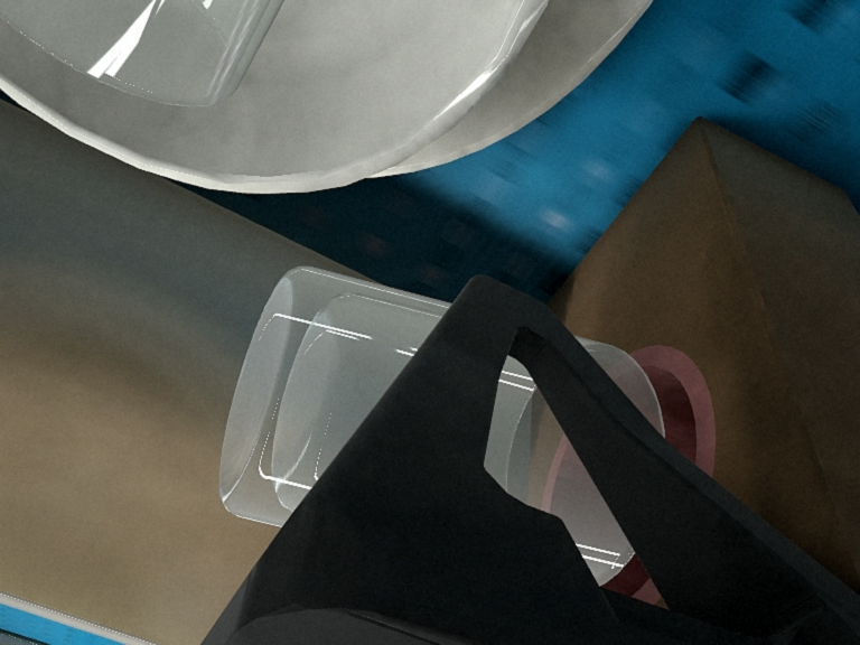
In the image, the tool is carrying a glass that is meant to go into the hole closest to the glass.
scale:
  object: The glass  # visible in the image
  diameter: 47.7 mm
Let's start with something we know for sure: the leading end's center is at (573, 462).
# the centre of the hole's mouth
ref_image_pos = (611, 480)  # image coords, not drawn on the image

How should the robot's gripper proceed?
Swing the glass's back end 6 degrees toward the top of the picture and 12 degrees away from the viewer, pivoting on its leading end. Shift the glass 1 mm toward the bottom of the picture and 1 mm away from the viewer. Then slide it straight in.
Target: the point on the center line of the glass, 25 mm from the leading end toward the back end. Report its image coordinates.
(462, 434)
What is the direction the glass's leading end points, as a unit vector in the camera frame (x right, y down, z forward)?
[0.88, 0.28, 0.38]
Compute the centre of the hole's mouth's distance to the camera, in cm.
13.5 cm
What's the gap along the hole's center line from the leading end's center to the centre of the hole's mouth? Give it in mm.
9 mm
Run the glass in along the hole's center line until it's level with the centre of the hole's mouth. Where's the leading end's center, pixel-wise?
(614, 478)
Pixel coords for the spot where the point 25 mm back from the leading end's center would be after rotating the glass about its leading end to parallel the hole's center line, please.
(456, 417)
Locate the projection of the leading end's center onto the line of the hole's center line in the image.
(570, 464)
